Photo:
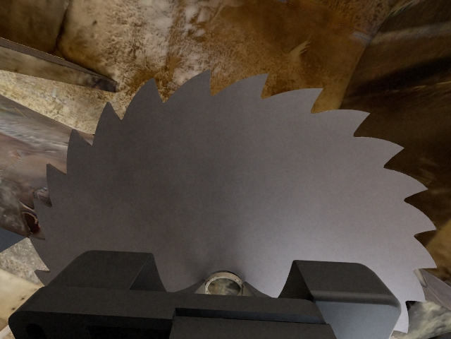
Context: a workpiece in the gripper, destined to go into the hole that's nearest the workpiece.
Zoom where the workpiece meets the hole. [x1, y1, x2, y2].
[170, 239, 270, 339]
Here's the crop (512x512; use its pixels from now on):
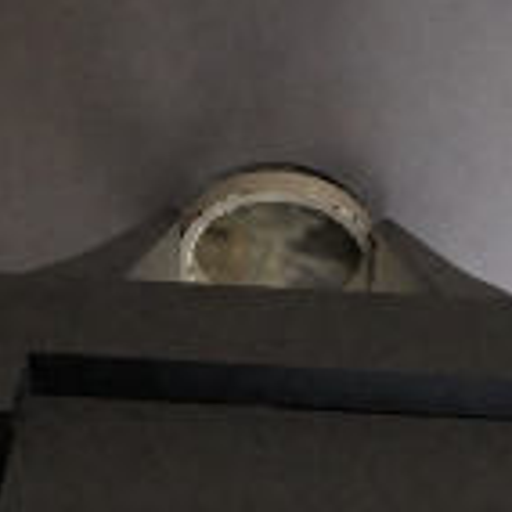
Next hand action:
Tilt the workpiece's rear end 4° towards the camera, pivoting on its leading end. Shift the workpiece 2 mm away from the camera. Then push it straight in.
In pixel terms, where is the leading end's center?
[277, 247]
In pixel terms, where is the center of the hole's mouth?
[276, 243]
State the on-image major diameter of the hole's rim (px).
199
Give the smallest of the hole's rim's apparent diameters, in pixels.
158
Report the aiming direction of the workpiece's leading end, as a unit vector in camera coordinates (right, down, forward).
[0.04, -0.33, 0.94]
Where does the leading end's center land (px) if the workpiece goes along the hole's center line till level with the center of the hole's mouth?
[278, 234]
